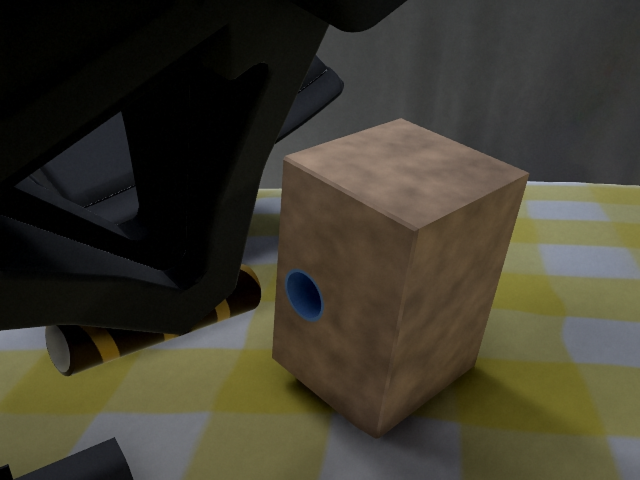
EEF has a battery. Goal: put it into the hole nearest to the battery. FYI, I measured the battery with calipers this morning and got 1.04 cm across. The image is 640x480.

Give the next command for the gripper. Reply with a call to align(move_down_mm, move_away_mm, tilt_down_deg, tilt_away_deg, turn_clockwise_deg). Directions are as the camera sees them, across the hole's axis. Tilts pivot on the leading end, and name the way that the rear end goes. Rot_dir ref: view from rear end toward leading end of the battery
align(7.4, 3.8, 5, 8, 0)

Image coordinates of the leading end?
(250, 285)

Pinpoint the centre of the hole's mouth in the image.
(303, 295)

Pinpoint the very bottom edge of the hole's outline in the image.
(314, 317)

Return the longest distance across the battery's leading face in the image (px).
45 px

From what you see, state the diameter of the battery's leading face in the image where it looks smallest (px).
28 px

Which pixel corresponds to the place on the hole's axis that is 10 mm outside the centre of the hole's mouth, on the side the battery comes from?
(271, 311)

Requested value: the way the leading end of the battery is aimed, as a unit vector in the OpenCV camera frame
[0.67, -0.19, 0.72]

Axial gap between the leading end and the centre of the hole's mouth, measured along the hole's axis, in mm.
14.3 mm

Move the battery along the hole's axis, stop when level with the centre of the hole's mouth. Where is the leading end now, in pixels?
(298, 263)

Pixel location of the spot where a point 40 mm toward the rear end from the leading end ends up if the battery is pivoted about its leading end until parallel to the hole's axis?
(78, 366)
